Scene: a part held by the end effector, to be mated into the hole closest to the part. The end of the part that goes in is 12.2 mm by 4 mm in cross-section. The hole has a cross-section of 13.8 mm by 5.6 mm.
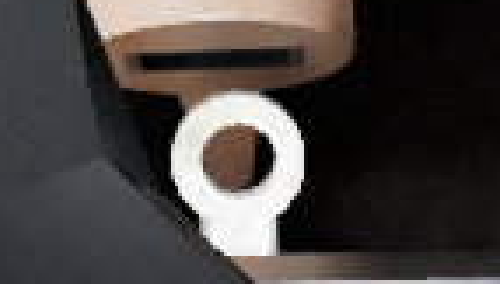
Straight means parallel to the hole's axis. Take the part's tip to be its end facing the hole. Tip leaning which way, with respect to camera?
Toward the camera.
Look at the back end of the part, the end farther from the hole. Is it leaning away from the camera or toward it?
Away
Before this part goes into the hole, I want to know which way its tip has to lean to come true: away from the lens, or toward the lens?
Away from the lens
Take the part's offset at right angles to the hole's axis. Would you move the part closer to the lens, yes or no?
Yes
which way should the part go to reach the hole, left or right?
left
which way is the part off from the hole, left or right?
right
